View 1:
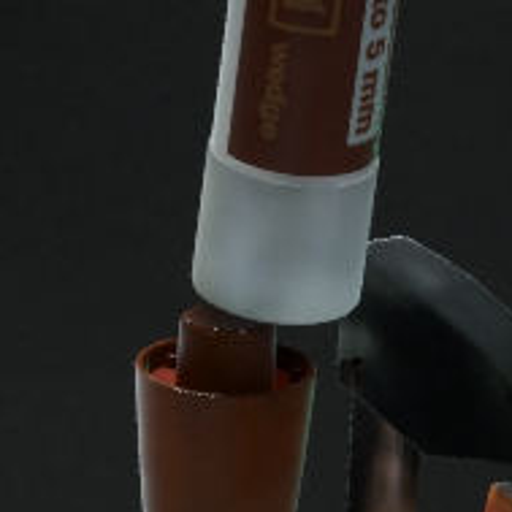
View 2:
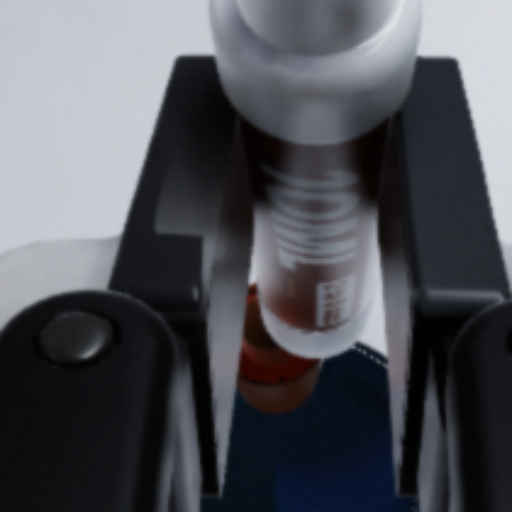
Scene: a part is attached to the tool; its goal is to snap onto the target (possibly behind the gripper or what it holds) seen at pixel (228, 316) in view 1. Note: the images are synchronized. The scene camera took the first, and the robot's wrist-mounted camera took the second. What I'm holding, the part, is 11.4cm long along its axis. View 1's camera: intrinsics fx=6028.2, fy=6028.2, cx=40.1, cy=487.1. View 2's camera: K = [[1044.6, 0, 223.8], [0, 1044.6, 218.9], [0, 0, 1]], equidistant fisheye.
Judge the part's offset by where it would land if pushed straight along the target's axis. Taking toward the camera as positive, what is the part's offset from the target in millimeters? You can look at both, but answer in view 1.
-6.1 mm
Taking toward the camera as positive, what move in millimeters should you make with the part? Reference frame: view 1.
6.1 mm
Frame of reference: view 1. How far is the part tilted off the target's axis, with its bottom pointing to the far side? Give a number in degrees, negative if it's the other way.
6
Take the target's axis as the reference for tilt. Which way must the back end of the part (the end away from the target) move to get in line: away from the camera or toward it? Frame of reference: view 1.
Away from the camera
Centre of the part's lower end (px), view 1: [275, 288]
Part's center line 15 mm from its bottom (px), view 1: [292, 158]
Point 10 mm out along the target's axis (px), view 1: [232, 224]
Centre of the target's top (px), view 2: [270, 319]
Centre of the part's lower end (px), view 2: [316, 305]
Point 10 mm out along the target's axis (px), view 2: [267, 295]
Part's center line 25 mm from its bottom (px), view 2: [316, 256]
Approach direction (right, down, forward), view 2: [0.08, 0.46, 0.89]
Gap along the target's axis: 1.1 mm
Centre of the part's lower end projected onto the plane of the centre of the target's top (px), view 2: [316, 307]
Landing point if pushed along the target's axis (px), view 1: [275, 298]
